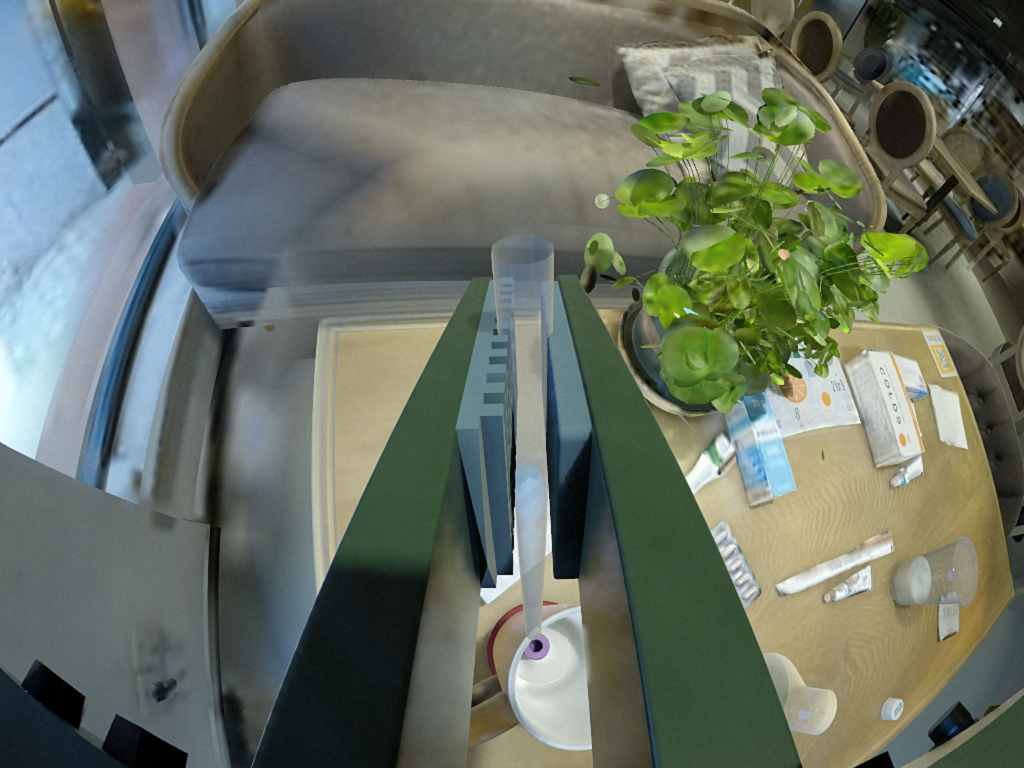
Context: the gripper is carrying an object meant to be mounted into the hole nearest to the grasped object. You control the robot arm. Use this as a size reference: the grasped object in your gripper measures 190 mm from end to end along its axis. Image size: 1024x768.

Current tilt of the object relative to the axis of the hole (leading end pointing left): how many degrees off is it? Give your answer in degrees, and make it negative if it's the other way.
1
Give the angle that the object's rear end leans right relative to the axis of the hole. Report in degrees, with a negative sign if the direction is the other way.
1
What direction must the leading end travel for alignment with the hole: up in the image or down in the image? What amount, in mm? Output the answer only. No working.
Down, 0.2 mm
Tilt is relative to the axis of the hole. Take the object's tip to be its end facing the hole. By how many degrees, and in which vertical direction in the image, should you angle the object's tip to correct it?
7° up
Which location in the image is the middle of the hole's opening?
[535, 645]
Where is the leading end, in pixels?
[533, 633]
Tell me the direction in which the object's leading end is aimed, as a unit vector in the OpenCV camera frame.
[0.05, 0.69, 0.72]
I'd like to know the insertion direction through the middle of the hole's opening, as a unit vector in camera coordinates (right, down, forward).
[0.06, 0.60, 0.80]
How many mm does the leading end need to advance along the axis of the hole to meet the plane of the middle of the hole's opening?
Hard to tell from nearly end-on: probably 98 to 132 mm. A side view would settle it.
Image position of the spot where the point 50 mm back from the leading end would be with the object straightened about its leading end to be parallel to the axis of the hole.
[531, 622]
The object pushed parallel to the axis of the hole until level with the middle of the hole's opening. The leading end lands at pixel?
[536, 645]
